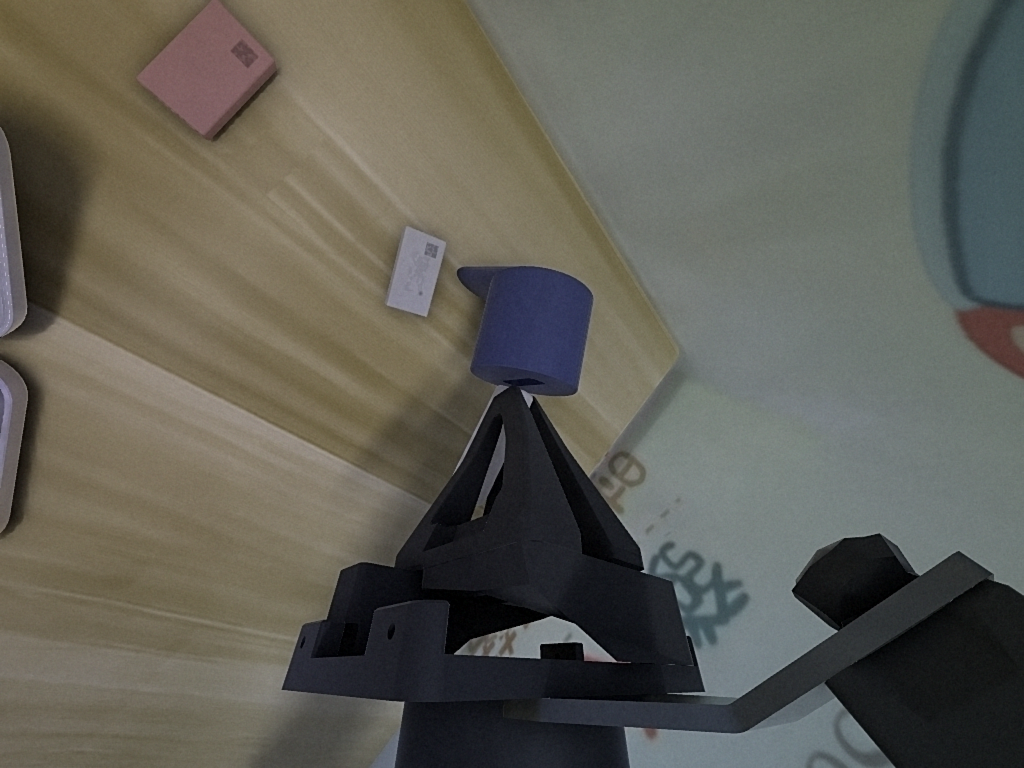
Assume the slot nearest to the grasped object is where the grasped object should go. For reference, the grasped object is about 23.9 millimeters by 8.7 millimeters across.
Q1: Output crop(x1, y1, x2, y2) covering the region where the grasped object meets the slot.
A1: crop(470, 320, 570, 420)
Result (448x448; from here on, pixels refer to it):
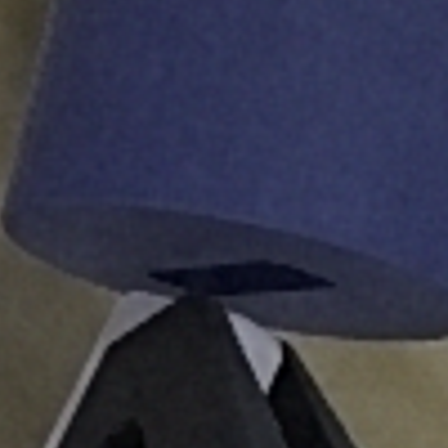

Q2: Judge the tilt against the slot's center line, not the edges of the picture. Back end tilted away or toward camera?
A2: away

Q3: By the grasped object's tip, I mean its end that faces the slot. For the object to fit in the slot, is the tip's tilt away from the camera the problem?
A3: No
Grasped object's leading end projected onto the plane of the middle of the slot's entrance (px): (214, 267)
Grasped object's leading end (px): (204, 311)

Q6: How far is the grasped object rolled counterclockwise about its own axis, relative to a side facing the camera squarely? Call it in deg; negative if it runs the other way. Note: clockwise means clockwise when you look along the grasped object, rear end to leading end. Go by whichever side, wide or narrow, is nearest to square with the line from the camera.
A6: -32
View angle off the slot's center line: 78 degrees

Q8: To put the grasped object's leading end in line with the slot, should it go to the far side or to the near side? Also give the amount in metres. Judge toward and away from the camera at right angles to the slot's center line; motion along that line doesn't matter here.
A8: Unclear from this view: somewhere between 0.0040 m to the near side and 0.0070 m to the far side. I'd look again from closer, or from another side.

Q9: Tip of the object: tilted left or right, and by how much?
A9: Right by 14°

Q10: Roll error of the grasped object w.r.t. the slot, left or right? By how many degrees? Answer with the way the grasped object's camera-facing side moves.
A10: Right, 1 degree
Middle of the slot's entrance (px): (237, 279)
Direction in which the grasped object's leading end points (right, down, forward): [0.43, -0.89, 0.15]
